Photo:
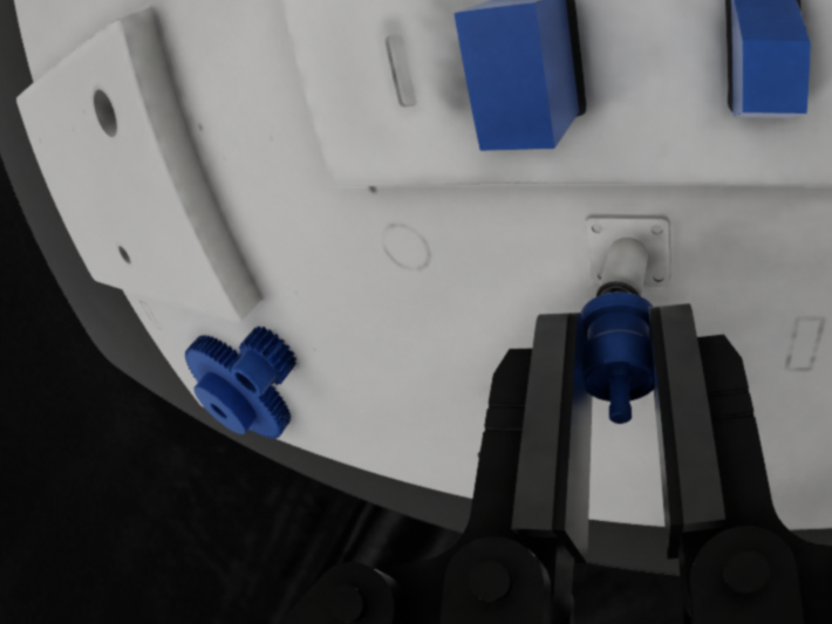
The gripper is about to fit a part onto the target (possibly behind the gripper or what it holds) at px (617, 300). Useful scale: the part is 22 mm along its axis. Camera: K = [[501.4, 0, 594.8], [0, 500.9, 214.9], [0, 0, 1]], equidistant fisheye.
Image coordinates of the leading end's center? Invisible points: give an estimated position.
(618, 316)
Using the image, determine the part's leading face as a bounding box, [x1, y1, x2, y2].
[579, 290, 656, 340]
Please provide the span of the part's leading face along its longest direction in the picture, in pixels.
77
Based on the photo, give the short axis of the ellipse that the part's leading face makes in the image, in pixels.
50
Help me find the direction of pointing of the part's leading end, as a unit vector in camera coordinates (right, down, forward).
[0.01, -0.60, 0.80]
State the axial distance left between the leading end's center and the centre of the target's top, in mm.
2.6
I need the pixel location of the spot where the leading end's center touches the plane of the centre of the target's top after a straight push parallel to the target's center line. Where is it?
(620, 307)
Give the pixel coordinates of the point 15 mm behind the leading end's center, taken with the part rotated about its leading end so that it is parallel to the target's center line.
(604, 376)
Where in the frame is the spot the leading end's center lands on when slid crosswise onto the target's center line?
(615, 309)
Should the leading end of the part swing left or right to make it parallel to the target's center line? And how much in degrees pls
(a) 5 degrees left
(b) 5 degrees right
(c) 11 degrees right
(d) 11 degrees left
c
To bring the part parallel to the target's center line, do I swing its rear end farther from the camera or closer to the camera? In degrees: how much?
4 degrees closer
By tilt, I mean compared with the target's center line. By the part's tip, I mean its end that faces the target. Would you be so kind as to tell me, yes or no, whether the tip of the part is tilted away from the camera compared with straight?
No
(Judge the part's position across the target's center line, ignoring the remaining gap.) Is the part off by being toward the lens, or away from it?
Away from the lens, 1.5 mm.
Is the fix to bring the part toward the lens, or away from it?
Toward the lens, 1.5 mm.
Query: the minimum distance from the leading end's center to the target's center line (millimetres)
1.7
